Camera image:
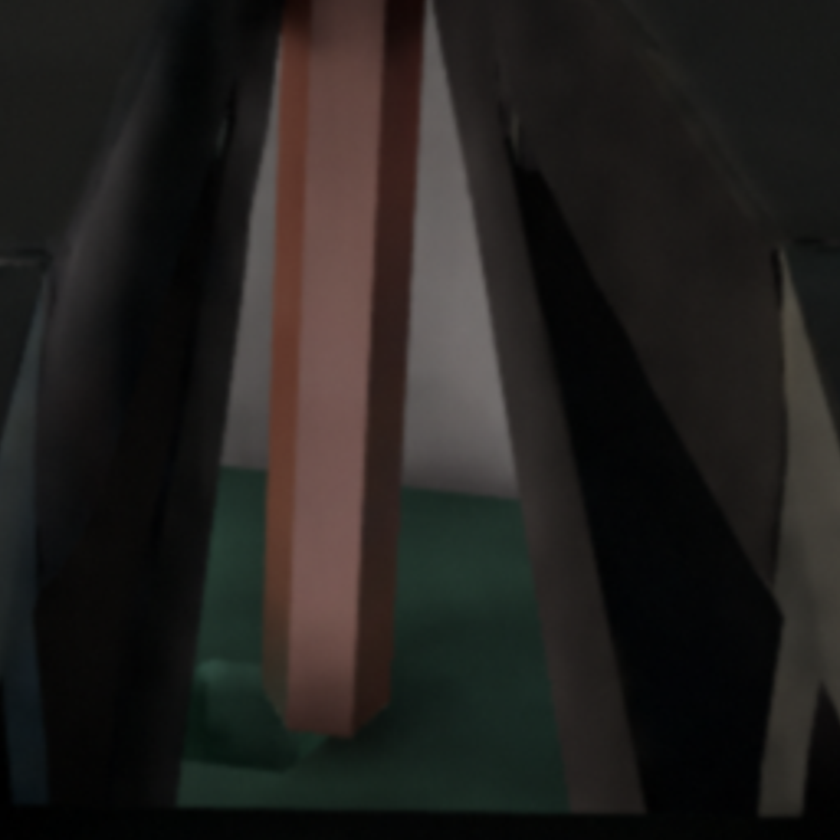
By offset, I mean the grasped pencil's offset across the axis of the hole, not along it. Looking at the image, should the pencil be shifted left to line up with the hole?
Yes
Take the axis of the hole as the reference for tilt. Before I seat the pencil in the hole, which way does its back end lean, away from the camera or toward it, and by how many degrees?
Toward the camera, by 7.4 degrees.
